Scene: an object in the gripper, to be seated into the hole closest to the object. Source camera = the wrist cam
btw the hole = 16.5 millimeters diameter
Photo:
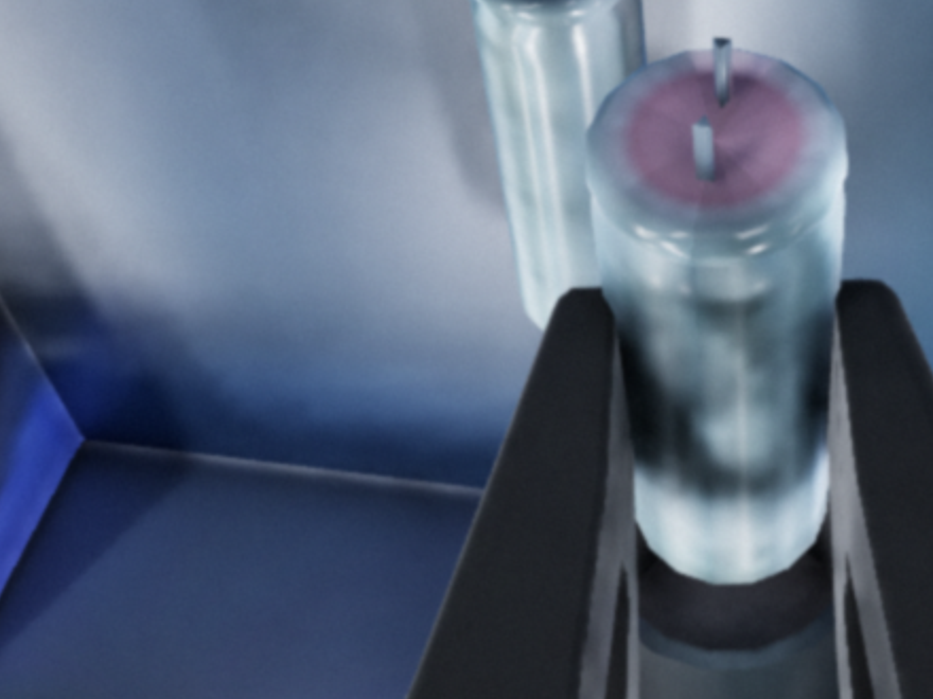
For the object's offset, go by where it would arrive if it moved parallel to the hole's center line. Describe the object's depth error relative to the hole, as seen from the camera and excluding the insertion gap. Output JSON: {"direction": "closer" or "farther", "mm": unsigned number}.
{"direction": "farther", "mm": 2.1}
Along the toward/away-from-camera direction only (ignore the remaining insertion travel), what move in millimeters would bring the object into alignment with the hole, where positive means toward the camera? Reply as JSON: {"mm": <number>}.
{"mm": 2.1}
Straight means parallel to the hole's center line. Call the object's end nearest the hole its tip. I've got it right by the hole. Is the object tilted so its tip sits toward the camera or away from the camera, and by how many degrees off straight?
Tip away from the camera, 7.4°
